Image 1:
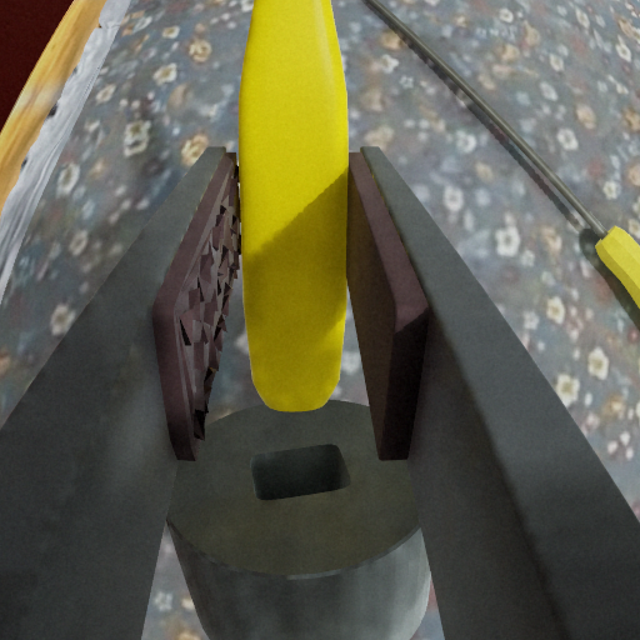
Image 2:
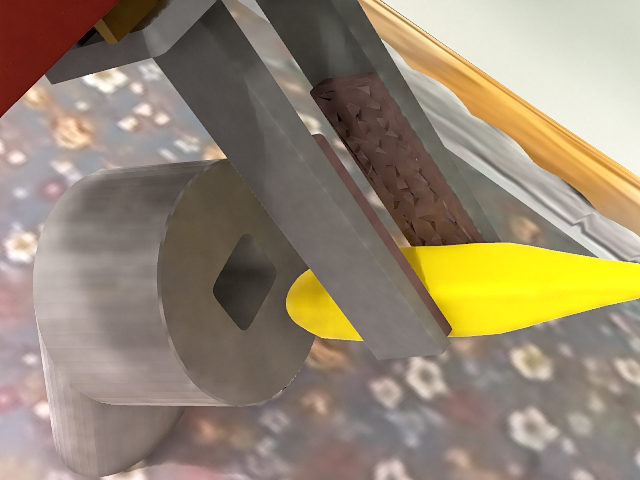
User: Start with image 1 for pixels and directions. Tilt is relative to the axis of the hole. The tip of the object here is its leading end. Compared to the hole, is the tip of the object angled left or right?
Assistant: Left.
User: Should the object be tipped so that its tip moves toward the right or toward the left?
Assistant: Its tip should move toward the right.
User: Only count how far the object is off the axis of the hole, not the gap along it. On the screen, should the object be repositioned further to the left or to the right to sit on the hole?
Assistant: It should be repositioned further to the left.
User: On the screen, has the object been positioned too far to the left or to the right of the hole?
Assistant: It has been positioned too far to the right.
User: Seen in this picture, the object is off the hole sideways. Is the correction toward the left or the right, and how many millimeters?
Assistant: Toward the left, 1 mm
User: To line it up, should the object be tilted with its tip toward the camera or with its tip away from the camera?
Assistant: Tilt it 4° with its tip toward the camera.
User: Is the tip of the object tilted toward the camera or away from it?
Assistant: away
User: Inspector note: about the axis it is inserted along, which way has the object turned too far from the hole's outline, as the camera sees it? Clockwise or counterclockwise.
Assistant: clockwise
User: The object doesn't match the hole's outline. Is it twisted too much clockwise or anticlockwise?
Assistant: clockwise
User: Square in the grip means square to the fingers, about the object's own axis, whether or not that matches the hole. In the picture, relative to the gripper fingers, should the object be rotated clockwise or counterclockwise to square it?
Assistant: It should be rotated clockwise.
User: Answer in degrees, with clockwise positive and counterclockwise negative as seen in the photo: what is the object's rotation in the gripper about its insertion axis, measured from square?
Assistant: -3°
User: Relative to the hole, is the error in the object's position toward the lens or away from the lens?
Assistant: Away from the lens
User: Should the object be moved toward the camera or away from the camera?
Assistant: toward the camera
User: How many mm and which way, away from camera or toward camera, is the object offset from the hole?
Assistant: 5 mm away from the camera.
